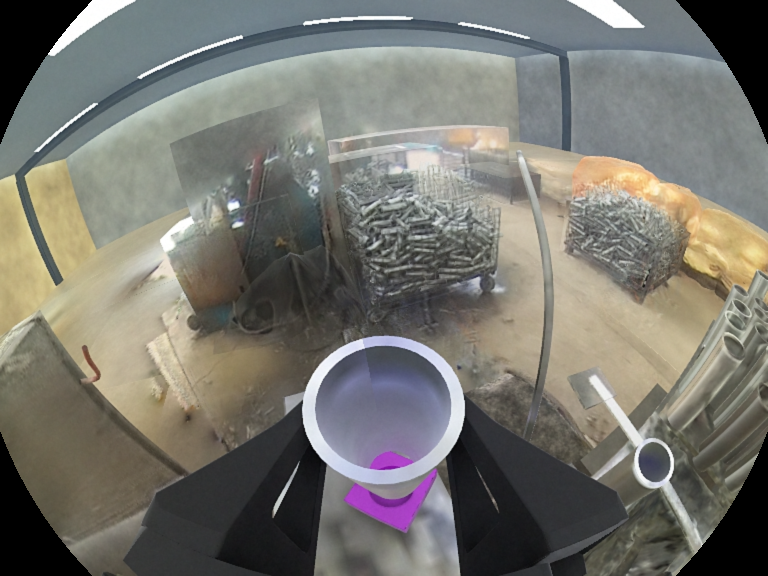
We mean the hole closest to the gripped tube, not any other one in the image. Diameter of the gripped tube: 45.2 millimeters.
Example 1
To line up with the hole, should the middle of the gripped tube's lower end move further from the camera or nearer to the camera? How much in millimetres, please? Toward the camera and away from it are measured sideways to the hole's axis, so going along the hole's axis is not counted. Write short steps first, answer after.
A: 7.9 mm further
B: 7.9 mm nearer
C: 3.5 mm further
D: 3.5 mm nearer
Lower end at (392, 472), hole at (391, 486)
Gap along the axis ≈ 60.8 mm
Pushed straight in, it lands at (398, 491)
Its miss has a component of 7.2 px nearer to the camera
Scale that way ≈ 0.91 px/mm
Offset = 7.2 / 0.91 = 7.9 mm
=> A

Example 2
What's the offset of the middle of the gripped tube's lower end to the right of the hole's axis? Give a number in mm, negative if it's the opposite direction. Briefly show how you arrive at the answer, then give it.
Lower end at (392, 472), hole at (391, 486)
Gap along the axis ≈ 60.8 mm
Pushed straight in, it lands at (398, 491)
Its miss has a component of 5.6 px to the right
Scale that way ≈ 1.02 px/mm
Offset = 5.6 / 1.02 = 5.5 mm
=> 5.5

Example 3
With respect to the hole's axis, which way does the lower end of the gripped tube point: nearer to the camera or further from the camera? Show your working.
Lower end at (392, 472)
50 mm back along its center line: (391, 464)
If it were straight, that would be at (384, 449)
The difference has a component of 15.0 px nearer to the camera
At about 1.35 px/mm, that's 15.0 / 1.35 = 11.1 mm
Its top leans asin(11.1 / 50) = 13° that way, so its lower end points further from the camera
=> Further
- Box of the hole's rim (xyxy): [367, 465, 414, 507]
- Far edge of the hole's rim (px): (383, 467)
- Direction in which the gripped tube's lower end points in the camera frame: [0.04, 0.70, 0.72]
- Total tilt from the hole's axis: 13°
